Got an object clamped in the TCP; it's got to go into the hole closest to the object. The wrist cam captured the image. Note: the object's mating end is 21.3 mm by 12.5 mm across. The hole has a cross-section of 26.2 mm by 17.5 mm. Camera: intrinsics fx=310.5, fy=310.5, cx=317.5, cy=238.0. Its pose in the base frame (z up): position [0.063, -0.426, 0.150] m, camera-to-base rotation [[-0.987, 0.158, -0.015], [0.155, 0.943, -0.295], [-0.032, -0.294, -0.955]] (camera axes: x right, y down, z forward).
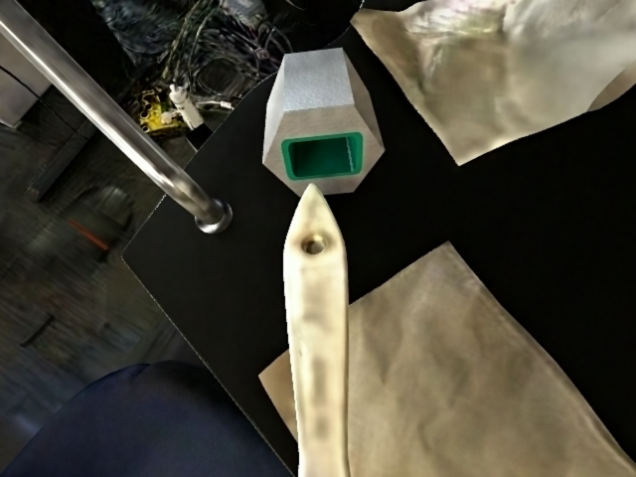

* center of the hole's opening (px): (323, 158)
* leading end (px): (313, 192)
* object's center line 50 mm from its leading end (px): (319, 309)
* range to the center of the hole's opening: 12.8 cm
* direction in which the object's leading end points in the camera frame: [-0.05, -0.82, 0.57]
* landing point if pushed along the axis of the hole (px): (312, 176)
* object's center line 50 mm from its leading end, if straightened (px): (319, 308)

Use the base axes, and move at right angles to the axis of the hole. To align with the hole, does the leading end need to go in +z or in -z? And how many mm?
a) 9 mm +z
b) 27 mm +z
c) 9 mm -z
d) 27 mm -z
a

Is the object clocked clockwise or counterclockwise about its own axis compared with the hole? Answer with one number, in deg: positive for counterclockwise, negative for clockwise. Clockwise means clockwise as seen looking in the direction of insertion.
0

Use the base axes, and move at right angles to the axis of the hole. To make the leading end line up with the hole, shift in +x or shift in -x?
-x

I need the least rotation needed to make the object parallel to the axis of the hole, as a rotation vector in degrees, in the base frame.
[1, 0, 0]

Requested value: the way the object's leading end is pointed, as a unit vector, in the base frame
[-0.09, -0.95, -0.30]

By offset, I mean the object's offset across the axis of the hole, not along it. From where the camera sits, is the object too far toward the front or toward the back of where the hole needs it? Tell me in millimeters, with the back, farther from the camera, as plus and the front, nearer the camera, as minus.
+9 mm

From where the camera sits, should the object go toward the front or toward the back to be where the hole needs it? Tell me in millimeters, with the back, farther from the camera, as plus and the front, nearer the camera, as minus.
-9 mm

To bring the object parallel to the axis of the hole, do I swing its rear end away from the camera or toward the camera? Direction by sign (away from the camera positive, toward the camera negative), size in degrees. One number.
-1

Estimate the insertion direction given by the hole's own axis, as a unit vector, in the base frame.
[-0.09, -0.94, -0.32]
